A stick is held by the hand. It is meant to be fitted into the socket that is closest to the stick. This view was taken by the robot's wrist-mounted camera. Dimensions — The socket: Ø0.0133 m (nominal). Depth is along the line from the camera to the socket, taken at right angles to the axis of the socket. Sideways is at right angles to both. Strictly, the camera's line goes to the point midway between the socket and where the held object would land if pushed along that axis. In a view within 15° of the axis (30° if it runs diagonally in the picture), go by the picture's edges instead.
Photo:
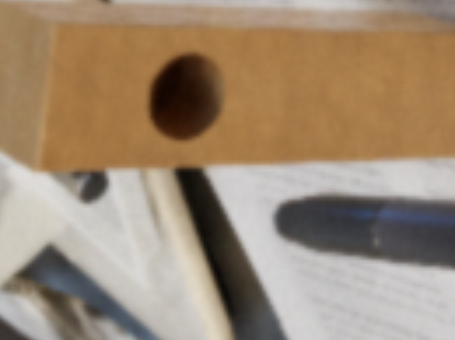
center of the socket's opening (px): (187, 97)
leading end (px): (283, 219)
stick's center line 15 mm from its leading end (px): (360, 226)
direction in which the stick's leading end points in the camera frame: [-0.68, 0.05, 0.73]
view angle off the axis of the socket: 34.8°
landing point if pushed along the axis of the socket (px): (169, 161)
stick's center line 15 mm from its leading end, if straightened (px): (349, 252)
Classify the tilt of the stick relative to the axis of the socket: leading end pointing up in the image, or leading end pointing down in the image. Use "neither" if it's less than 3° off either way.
down
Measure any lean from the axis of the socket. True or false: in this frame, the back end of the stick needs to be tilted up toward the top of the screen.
False
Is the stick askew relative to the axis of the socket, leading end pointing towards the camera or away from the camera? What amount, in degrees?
0.5° towards
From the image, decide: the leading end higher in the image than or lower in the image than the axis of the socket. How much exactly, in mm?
10 mm lower
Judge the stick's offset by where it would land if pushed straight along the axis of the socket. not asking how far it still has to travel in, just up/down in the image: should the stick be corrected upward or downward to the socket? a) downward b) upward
b
